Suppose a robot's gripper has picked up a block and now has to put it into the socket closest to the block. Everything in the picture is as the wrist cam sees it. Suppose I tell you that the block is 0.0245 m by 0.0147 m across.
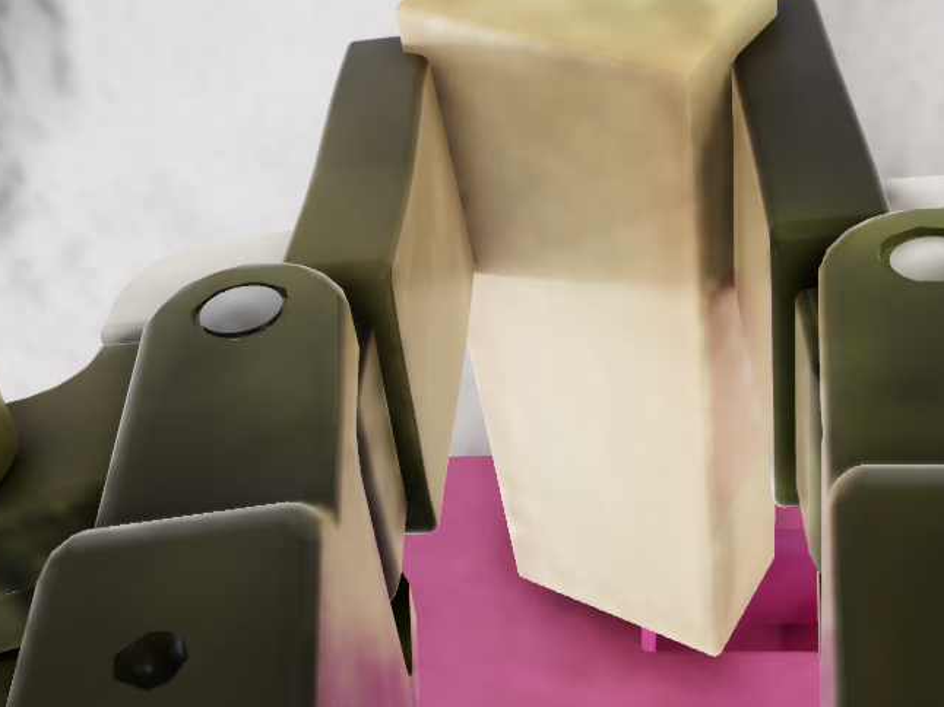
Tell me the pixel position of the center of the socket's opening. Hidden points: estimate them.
(760, 588)

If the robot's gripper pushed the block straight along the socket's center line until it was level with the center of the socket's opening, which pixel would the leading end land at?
(649, 600)

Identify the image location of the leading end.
(645, 567)

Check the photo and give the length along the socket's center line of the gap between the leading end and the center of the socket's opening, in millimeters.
6.7

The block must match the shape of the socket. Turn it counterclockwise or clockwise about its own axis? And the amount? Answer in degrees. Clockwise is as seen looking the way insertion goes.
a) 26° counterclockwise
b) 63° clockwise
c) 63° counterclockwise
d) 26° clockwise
a

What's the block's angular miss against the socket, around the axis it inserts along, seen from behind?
26 degrees clockwise

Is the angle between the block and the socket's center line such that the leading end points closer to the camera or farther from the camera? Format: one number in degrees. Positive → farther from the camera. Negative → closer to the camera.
-1

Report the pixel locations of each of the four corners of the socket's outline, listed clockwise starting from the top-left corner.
(645, 530), (875, 527), (885, 652), (641, 651)

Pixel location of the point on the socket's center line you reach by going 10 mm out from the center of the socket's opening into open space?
(759, 537)

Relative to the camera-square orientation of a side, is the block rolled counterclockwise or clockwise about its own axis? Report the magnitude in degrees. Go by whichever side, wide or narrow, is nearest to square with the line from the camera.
32° clockwise

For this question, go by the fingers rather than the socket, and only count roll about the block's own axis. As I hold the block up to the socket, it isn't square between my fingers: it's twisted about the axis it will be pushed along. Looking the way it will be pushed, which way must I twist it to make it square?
Counterclockwise

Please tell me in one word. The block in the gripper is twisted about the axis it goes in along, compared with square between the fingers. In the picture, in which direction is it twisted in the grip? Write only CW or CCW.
CW

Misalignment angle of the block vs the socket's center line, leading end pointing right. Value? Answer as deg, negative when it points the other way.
0

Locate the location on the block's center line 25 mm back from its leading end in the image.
(629, 419)

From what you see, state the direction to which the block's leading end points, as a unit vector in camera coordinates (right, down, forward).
[0.14, 0.64, 0.75]

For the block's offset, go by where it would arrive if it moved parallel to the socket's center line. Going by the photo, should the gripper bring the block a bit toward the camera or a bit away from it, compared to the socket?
A bit away from the camera, 0.8 mm.

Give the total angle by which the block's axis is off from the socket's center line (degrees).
1

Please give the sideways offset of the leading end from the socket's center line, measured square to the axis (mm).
12.5
